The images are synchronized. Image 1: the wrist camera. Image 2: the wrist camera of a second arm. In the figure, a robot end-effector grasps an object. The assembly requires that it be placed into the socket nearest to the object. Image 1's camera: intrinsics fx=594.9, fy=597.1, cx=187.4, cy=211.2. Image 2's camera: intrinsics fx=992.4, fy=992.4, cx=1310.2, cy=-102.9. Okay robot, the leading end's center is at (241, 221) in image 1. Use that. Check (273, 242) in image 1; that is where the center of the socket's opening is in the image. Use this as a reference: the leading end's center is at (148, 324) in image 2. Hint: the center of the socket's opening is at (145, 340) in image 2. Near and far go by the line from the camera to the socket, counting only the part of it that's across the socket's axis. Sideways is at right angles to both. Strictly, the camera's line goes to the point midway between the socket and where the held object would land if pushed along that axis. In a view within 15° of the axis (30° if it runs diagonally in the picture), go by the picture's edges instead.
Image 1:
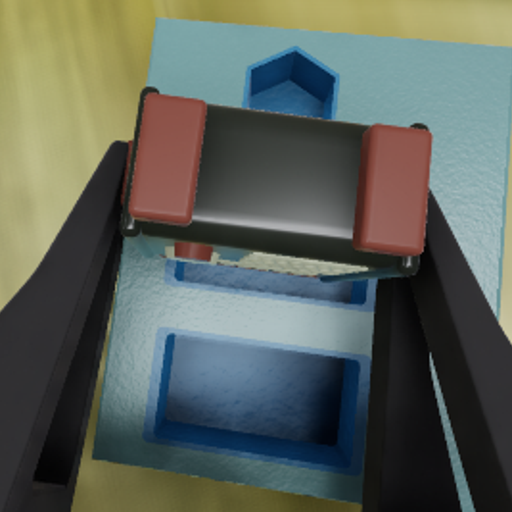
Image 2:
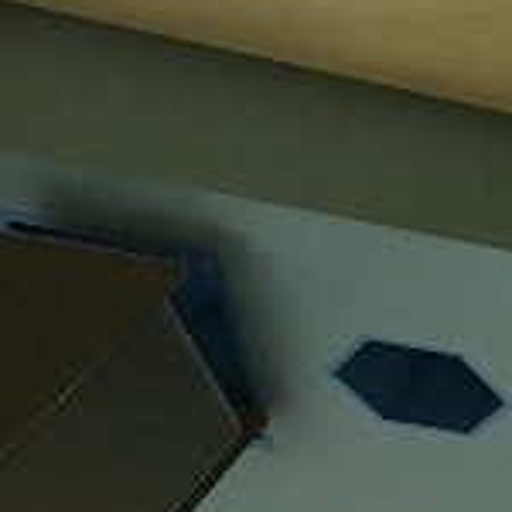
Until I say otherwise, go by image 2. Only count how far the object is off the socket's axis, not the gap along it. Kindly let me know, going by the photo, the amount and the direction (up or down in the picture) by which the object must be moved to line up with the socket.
Down, 1.5 mm

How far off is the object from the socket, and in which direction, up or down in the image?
1.5 mm up

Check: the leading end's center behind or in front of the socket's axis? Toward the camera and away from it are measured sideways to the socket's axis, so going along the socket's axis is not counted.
in front

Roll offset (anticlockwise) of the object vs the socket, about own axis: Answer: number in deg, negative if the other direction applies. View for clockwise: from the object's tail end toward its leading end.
-0.2

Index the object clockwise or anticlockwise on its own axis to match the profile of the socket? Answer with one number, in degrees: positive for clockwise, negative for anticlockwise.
-0.2

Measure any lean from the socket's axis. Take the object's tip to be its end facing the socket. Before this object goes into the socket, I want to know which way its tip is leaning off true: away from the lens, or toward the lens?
Toward the lens

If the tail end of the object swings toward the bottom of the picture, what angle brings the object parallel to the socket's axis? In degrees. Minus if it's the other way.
-3.7
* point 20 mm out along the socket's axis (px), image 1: (277, 234)
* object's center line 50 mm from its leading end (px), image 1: (269, 187)
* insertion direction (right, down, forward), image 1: [0.09, 0.14, 0.99]
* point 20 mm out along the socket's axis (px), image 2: (5, 464)
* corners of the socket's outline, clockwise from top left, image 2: (3, 219), (209, 258), (264, 441), (89, 412)
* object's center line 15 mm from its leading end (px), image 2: (47, 423)
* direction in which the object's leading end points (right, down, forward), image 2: [0.02, -0.59, 0.81]
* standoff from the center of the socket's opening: 2.4 mm
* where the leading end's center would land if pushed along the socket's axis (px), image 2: (163, 311)
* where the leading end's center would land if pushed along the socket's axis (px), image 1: (241, 222)
